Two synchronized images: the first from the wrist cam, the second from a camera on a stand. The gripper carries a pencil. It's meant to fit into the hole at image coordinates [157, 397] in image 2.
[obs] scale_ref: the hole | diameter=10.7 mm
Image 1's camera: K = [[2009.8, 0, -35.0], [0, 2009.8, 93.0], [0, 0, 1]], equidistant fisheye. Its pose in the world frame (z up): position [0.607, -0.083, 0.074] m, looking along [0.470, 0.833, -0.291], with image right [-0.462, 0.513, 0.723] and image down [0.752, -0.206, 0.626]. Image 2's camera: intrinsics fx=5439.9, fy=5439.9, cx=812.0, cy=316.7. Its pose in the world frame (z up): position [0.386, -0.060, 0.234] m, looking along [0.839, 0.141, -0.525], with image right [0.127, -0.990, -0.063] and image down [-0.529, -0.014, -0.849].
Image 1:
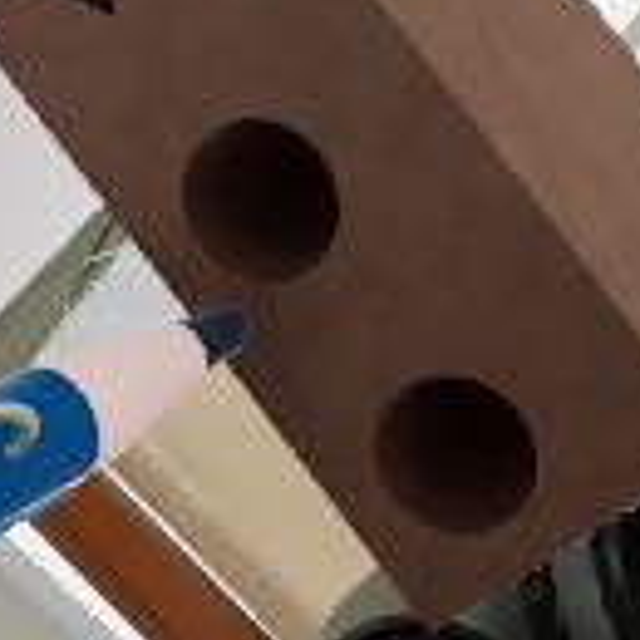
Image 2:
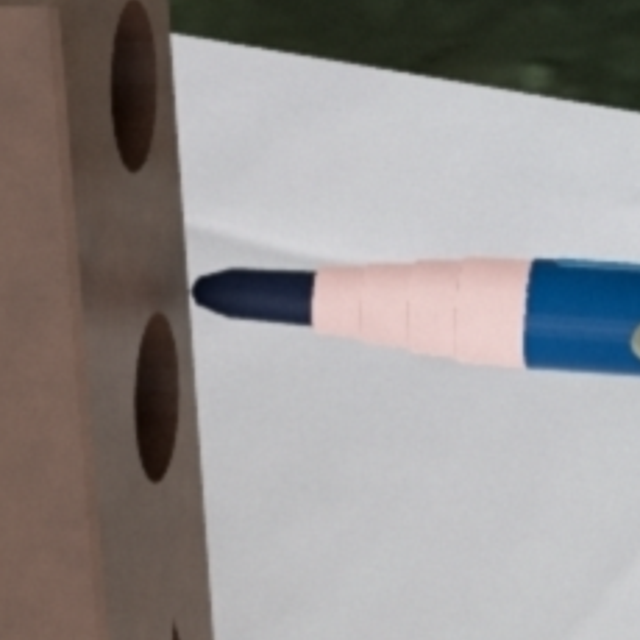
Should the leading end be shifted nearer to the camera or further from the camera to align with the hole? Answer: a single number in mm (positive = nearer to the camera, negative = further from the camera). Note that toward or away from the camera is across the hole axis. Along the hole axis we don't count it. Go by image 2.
4

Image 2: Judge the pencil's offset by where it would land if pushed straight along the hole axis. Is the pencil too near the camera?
No

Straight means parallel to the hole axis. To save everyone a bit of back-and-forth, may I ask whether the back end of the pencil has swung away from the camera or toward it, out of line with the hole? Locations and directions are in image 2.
Away

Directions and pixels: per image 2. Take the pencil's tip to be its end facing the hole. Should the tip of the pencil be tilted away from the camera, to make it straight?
Yes

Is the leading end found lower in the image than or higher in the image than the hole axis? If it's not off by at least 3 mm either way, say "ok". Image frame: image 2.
higher

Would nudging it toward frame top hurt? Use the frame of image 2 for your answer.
Yes

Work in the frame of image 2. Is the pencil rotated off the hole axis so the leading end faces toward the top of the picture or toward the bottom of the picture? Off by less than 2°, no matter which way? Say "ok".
up

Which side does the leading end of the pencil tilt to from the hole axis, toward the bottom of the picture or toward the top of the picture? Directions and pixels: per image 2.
up
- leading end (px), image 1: [242, 320]
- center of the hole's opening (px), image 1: [259, 201]
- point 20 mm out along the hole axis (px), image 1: [115, 295]
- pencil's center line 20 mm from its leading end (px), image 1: [62, 418]
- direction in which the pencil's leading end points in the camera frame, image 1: [0.60, -0.18, 0.78]
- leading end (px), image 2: [190, 290]
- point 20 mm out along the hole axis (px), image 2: [473, 402]
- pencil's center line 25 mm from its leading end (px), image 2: [587, 318]
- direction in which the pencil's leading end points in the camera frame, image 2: [-1.00, -0.07, 0.05]
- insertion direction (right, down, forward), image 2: [-0.99, -0.01, 0.14]
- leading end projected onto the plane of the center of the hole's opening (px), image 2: [173, 290]
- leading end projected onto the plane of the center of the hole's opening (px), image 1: [249, 315]

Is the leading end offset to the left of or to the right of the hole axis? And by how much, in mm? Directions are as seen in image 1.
0 mm

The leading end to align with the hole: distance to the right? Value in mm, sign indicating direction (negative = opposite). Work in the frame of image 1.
0

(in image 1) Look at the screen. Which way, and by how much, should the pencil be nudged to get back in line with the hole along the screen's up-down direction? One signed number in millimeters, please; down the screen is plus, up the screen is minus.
-8 mm
